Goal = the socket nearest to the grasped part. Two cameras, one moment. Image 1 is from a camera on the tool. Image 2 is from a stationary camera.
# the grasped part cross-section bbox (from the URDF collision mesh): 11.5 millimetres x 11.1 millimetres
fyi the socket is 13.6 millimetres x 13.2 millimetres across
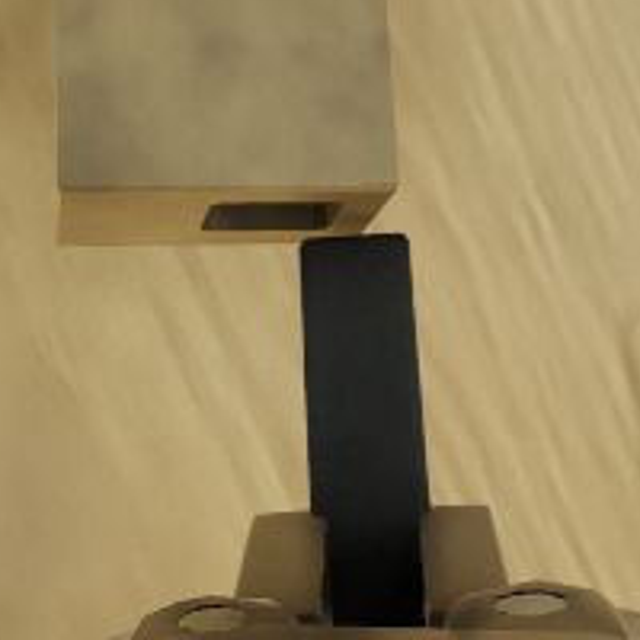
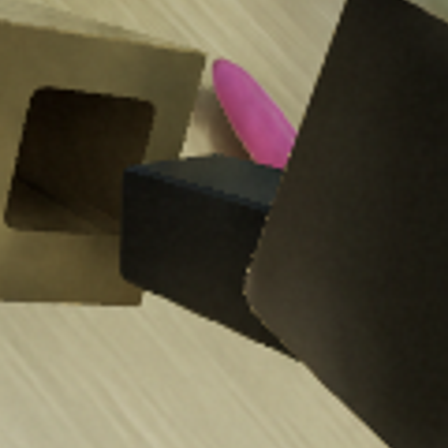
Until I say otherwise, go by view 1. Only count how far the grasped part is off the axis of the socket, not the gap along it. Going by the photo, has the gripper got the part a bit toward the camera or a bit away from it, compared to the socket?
A bit away from the camera, 4.9 mm.

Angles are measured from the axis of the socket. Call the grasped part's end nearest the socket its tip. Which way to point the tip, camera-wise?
Toward the camera.

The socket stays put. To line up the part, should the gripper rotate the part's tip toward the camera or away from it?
Rotate the tip 6° toward the camera.

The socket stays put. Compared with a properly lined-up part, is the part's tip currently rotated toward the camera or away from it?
The tip is rotated 6° away from the camera.

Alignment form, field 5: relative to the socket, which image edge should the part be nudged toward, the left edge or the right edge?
Left edge

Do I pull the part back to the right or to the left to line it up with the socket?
left

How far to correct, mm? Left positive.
8.5 mm
